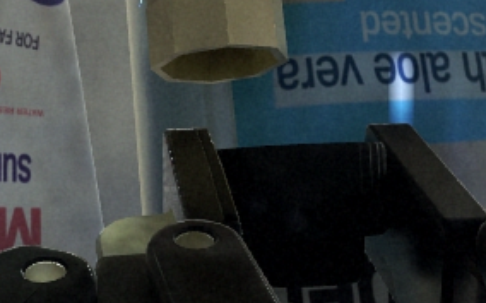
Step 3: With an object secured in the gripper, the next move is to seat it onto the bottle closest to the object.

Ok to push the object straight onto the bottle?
No. Swing the object's rear end 2 degrees to the right and 9 degrees toward the viewer, pivoting on its leading end. Move the object 10 mm to the left. Then guide it straight on.
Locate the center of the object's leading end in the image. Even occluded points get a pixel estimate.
(292, 147)
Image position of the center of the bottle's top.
(219, 65)
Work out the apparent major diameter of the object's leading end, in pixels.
180 px
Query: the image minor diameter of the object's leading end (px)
7 px
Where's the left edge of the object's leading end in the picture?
(204, 151)
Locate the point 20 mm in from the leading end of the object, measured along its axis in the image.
(301, 278)
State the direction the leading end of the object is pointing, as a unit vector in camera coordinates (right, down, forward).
[-0.04, -0.99, 0.10]
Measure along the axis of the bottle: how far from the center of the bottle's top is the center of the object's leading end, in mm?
15 mm
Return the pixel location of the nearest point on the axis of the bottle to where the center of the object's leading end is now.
(227, 154)
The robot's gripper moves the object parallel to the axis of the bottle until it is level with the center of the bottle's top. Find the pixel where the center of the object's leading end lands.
(283, 57)
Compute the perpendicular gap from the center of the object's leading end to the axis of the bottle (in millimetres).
10 mm
